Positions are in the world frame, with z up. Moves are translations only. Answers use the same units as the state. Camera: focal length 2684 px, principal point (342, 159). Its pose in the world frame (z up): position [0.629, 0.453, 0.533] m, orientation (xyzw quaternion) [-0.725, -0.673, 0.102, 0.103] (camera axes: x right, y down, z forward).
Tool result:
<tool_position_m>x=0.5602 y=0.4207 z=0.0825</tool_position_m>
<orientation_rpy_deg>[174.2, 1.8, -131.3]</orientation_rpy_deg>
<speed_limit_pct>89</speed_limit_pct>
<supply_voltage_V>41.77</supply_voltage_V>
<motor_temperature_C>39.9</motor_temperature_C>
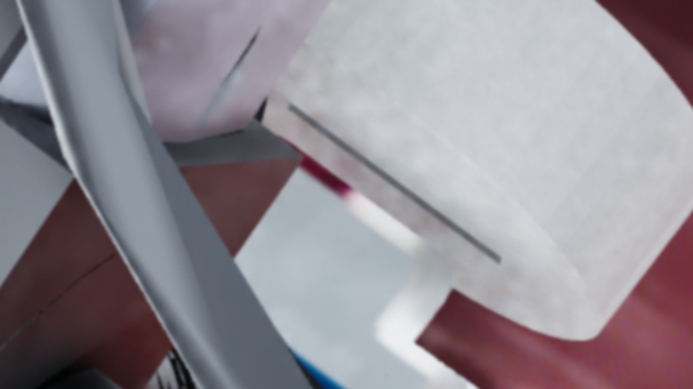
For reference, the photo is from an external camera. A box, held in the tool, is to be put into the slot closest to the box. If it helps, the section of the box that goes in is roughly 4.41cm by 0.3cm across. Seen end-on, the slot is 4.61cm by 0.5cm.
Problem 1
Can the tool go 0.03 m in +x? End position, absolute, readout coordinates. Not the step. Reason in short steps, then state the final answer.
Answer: Now at x=0.5602 y=0.4207 z=0.0825
Move by x=0.0300 y=0.0000 z=0.0000
x: 0.5602 + 0.0300 = 0.5902
y: 0.4207 + 0.0000 = 0.4207
z: 0.0825 + 0.0000 = 0.0825
=> x=0.5902 y=0.4207 z=0.0825
